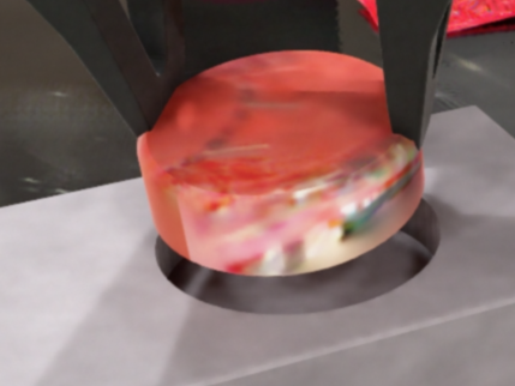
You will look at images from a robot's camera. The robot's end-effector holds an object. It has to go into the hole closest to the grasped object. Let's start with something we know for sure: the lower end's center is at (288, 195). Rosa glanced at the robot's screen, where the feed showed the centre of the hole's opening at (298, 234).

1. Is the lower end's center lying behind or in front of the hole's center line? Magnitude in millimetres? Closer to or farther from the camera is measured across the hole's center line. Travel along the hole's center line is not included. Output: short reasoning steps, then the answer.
Lower end at (288, 195), hole at (298, 234)
Gap along the axis ≈ 6.2 mm
Pushed straight in, it lands at (291, 223)
Its miss has a component of 11.5 px away from the viewer
Scale that way ≈ 2.6 px/mm
Offset = 11.5 / 2.6 = 4.4 mm
So: Behind, 4.4 mm
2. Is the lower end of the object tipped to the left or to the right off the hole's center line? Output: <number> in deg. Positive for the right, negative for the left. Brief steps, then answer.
Lower end at (288, 195)
10 mm back along its center line: (282, 152)
If it were straight, that would be at (285, 149)
The difference has a component of 3.0 px to the left
At about 5.34 px/mm, that's 3.0 / 5.34 = 0.6 mm
Its rear end leans asin(0.6 / 10) = 3° that way, so its lower end points to the right
So: 3
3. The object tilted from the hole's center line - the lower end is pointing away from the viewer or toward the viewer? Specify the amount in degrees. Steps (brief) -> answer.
Lower end at (288, 195)
10 mm back along its center line: (282, 152)
If it were straight, that would be at (285, 149)
The difference has a component of 3.1 px toward the viewer
At about 2.39 px/mm, that's 3.1 / 2.39 = 1.3 mm
Its rear end leans asin(1.3 / 10) = 7° that way, so its lower end points away from the viewer
So: Away, 7°
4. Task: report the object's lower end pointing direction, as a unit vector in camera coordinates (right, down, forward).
[0.09, 0.81, 0.58]
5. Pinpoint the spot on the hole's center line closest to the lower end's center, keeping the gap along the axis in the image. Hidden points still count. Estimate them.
(296, 206)
